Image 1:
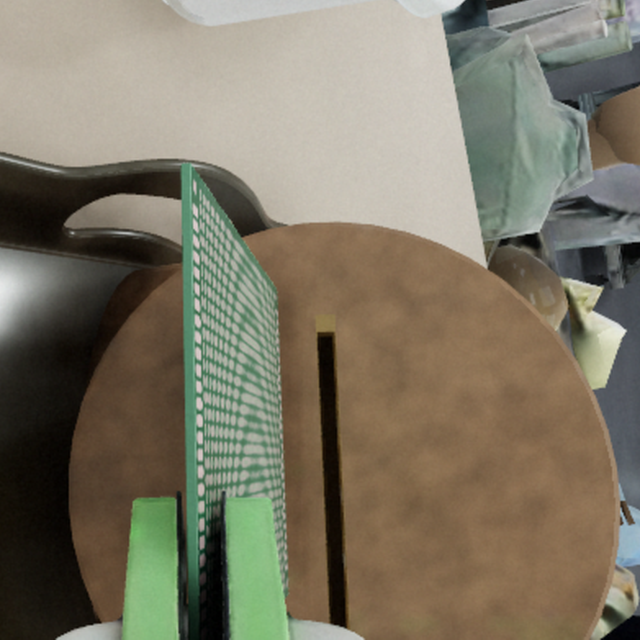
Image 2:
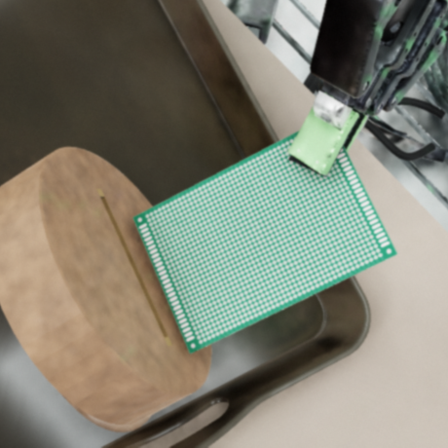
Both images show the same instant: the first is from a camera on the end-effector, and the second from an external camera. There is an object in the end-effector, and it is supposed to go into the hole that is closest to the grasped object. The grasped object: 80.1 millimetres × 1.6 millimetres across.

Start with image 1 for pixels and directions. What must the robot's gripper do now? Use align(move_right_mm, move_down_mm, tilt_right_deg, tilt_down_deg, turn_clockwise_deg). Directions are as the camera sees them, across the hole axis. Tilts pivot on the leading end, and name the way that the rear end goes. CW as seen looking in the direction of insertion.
align(13.7, 13.3, 5, 2, 0)

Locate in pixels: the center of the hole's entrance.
(333, 487)

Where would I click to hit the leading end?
(279, 436)

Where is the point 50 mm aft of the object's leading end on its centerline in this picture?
(254, 431)

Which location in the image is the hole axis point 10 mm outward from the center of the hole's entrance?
(334, 489)

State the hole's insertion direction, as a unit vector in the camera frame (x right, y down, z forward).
[0.14, 0.18, 0.97]

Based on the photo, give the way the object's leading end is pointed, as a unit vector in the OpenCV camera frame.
[0.23, 0.21, 0.95]

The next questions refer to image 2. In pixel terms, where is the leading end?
(161, 284)

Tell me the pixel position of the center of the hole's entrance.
(133, 265)

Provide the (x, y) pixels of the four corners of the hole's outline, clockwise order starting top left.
(100, 196), (104, 196), (168, 336), (164, 337)

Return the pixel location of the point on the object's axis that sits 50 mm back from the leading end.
(242, 243)

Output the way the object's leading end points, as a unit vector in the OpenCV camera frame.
[-0.87, 0.45, 0.18]

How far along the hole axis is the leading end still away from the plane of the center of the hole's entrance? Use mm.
3.8 mm

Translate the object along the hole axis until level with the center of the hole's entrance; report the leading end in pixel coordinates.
(155, 287)

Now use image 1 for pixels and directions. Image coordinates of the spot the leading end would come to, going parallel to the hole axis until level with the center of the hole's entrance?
(280, 436)
